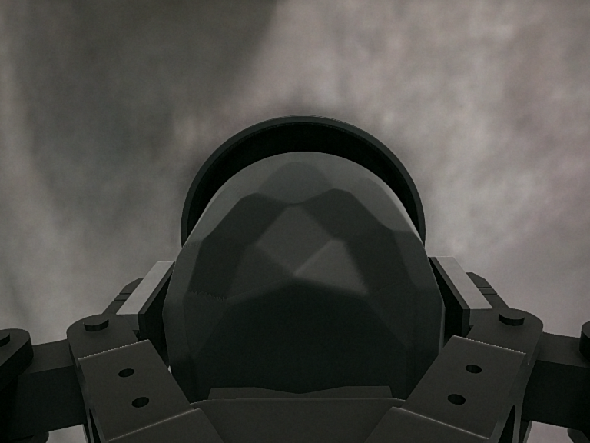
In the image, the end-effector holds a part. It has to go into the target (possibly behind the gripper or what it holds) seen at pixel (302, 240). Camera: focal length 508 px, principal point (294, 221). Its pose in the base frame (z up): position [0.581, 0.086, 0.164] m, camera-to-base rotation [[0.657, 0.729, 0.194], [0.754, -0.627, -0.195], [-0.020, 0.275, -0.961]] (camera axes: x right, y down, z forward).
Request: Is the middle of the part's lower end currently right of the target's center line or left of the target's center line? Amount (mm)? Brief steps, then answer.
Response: Leading end at (304, 262), target at (302, 240)
Gap along the axis ≈ 2.0 mm
Pushed straight in, it lands at (304, 260)
Its miss has a component of 2.6 px right
Scale that way ≈ 2.94 px/mm
Offset = 2.6 / 2.94 = 0.9 mm
So: 0.9 mm right
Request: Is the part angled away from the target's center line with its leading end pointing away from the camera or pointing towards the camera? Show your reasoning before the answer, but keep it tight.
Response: If it were straight, the part would be seen about 21° from end-on
It's seen about 22° from end-on
Its back end leans 22 - 21 = 1° away from the camera, so its leading end points towards the camera
So: towards
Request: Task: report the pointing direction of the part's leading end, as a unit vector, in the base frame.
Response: [-0.02, 0.02, -1.00]
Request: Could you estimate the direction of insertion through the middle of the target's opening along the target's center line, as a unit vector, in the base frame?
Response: [0.00, 0.00, -1.00]
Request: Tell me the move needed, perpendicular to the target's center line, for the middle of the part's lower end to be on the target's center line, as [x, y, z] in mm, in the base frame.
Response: [-6.0, 4.1, 0.0]
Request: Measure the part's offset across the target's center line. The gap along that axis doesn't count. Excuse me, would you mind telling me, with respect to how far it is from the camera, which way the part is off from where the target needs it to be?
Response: Too far from the camera
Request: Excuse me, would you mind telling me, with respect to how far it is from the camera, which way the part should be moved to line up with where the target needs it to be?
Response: Nearer the camera
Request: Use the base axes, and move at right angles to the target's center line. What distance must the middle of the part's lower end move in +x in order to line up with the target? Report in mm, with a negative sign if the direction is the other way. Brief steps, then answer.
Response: Move right ≈ -0.9 mm, along [0.66, 0.75, 0.00]
Move away from the camera ≈ -7.3 mm, along [0.75, -0.66, 0.00]
x: -0.9 × 0.66 + -7.3 × 0.75 = -6.1 mm
So: -6.1
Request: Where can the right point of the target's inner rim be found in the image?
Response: (419, 241)
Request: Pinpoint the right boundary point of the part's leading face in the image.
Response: (416, 264)
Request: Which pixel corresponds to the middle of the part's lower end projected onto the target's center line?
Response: (302, 242)
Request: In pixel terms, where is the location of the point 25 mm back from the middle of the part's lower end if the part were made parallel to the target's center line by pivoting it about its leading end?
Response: (304, 292)
